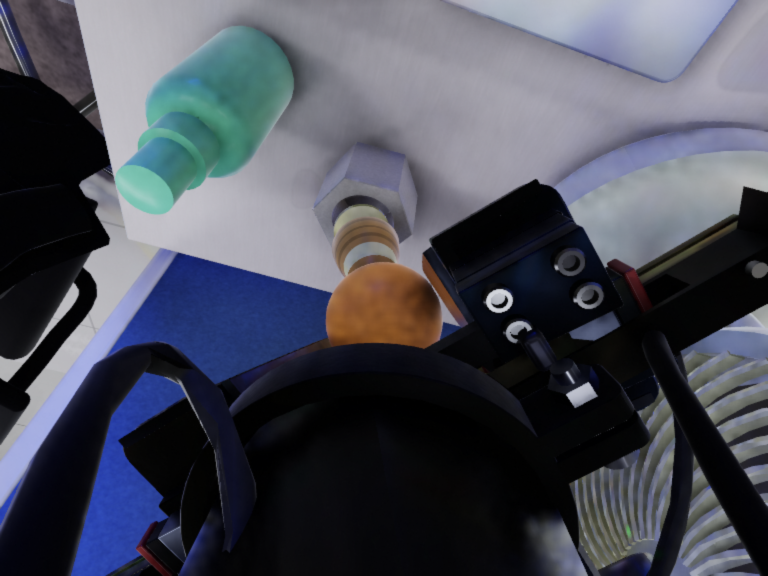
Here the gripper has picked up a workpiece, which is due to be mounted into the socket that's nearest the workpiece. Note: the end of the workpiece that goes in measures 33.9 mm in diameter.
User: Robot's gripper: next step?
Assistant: Swing the workpiece's tail end 12.3° to the left and 16.1° further from the camera, pivoting on its leading end. Then push it straight in.
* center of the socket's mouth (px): x=362, y=222
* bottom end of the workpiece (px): x=361, y=230
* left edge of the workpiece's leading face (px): x=334, y=225
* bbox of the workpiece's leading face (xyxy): [333, 204, 388, 254]
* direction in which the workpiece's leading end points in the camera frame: [-0.15, -0.53, 0.83]
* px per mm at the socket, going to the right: 1.8
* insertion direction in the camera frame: [0.13, -0.70, 0.70]
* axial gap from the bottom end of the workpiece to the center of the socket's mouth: 7.1 mm
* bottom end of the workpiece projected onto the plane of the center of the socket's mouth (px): x=363, y=222
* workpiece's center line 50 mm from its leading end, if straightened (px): x=343, y=296
